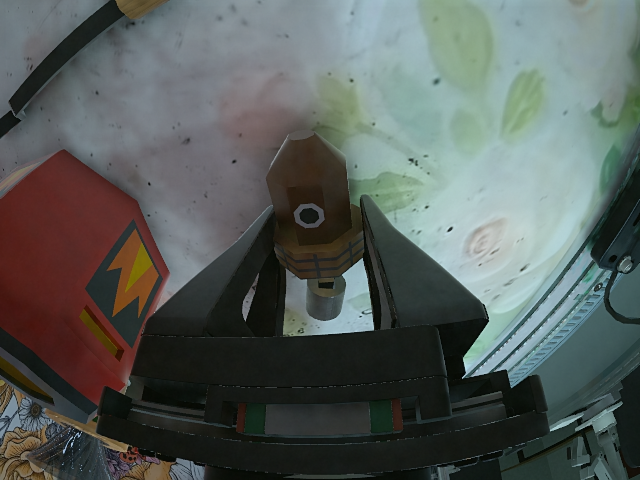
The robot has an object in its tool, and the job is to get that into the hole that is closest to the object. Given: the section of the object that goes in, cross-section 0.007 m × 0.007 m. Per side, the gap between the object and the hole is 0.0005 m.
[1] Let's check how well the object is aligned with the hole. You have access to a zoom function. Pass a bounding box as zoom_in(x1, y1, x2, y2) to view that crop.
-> zoom_in(260, 200, 360, 300)
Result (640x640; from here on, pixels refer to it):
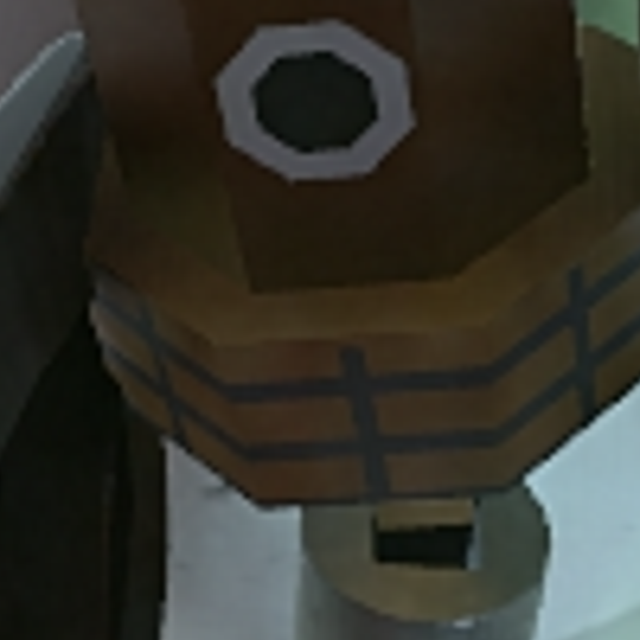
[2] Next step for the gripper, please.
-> Tilt the object's tail end 12° right and 3° to the far side, pivoting on its leading end. Roll it 2° counterclockwise, as seen from its tail end. Shift the object 2.0 mm to the near side. Then push it straight in.
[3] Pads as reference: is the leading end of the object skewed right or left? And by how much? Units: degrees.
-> left, 1°
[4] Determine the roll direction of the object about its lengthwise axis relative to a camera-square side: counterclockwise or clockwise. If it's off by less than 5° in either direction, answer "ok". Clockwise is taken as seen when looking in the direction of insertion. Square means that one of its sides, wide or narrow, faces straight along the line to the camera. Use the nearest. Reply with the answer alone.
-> clockwise
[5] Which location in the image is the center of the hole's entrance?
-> (426, 527)
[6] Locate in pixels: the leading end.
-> (427, 493)
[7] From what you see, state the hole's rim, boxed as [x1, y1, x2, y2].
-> [372, 486, 482, 569]
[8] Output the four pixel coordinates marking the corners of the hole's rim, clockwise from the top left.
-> (372, 486), (478, 491), (482, 569), (372, 564)
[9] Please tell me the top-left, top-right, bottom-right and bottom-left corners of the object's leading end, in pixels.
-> (382, 461), (475, 455), (474, 525), (378, 531)
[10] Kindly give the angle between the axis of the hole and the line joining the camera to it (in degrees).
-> 44°
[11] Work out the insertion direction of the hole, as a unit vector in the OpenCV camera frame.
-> [-0.07, 0.78, 0.62]
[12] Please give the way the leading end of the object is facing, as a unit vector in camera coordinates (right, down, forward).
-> [0.14, 0.75, 0.64]
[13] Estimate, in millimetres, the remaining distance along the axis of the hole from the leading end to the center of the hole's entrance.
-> 1.5 mm
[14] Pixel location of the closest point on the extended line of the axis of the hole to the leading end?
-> (428, 512)
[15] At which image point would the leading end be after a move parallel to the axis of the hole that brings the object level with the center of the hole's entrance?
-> (425, 507)
